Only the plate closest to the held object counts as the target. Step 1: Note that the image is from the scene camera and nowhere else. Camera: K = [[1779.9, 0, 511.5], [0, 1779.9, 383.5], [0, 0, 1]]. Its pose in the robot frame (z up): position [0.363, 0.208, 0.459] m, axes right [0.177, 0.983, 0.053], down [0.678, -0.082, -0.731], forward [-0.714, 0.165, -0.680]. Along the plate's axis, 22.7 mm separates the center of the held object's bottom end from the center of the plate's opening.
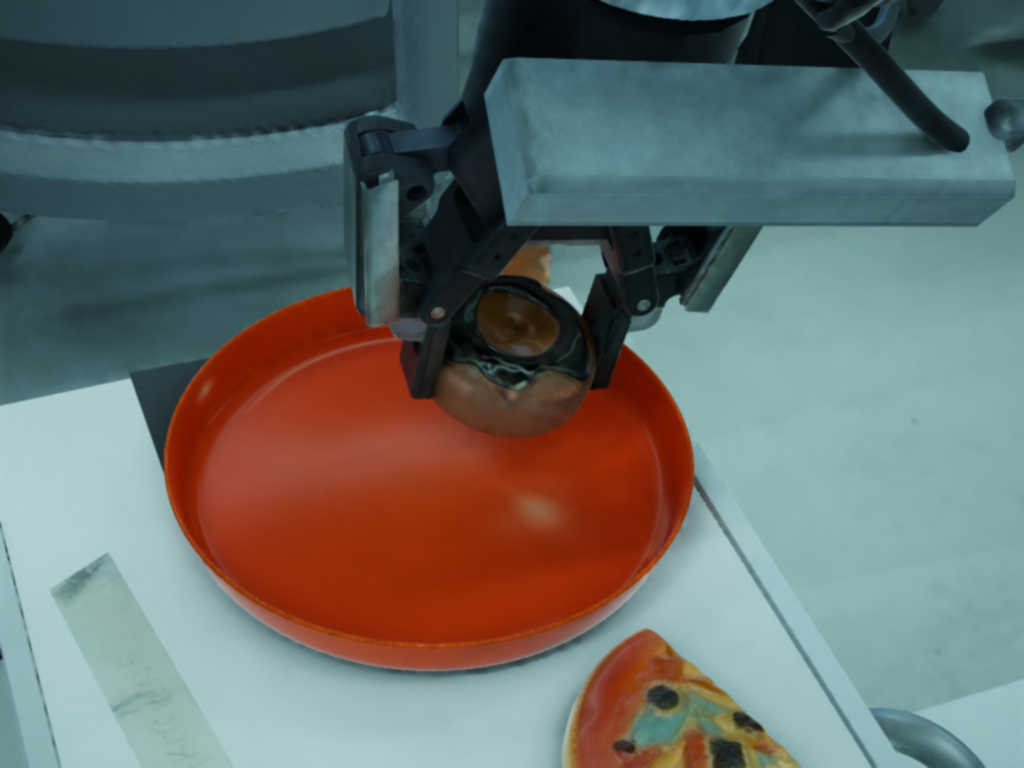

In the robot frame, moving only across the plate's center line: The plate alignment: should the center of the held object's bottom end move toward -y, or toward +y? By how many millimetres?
25 mm -y
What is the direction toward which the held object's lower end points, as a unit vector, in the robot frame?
[-0.13, -0.16, -0.98]
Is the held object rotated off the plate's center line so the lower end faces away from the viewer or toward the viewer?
Away
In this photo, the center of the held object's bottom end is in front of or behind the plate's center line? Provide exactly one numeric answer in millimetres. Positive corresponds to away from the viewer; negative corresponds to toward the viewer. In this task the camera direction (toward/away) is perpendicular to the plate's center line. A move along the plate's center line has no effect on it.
14
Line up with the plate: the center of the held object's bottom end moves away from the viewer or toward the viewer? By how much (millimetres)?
14 mm toward
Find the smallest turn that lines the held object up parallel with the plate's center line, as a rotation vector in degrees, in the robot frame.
[9, -8, 0]
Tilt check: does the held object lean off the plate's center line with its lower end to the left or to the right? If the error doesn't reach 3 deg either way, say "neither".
Left
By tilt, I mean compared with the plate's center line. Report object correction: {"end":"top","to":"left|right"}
{"end":"top","to":"left"}
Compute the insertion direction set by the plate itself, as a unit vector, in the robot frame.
[0.00, 0.00, -1.00]
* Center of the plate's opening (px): (431,446)
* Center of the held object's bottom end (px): (500,375)
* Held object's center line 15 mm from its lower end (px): (510,346)
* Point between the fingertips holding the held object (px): (499,384)
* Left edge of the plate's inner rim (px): (172,433)
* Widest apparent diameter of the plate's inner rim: 518 px
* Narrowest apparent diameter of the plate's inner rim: 363 px
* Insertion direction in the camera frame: [-0.05, 0.73, 0.68]
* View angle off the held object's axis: 43 deg
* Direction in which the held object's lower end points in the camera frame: [-0.23, 0.64, 0.73]
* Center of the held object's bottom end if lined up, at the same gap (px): (432,399)
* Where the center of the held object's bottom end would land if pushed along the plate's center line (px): (497,422)
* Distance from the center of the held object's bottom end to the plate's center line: 27 mm
